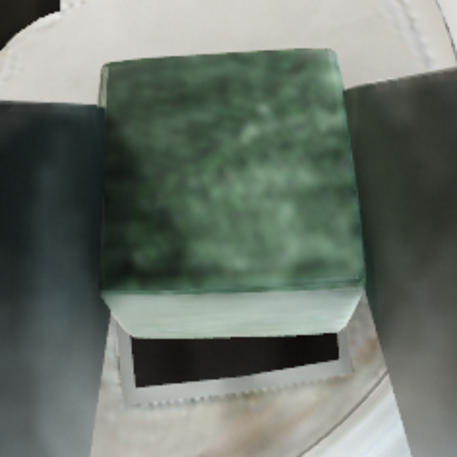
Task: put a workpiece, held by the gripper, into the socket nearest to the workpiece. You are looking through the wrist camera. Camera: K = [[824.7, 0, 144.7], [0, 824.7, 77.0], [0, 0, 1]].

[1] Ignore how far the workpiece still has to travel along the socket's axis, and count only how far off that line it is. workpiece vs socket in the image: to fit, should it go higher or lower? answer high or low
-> low
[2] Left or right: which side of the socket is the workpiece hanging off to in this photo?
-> right
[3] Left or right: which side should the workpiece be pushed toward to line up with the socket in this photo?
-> left
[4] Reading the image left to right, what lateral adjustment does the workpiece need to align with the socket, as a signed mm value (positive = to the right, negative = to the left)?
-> -1.8 mm
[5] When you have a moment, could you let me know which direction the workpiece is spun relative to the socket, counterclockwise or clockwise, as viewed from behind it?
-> Clockwise
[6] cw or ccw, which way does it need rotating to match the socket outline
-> ccw
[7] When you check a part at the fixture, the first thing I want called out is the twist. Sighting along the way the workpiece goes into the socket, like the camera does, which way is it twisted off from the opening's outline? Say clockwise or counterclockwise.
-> clockwise
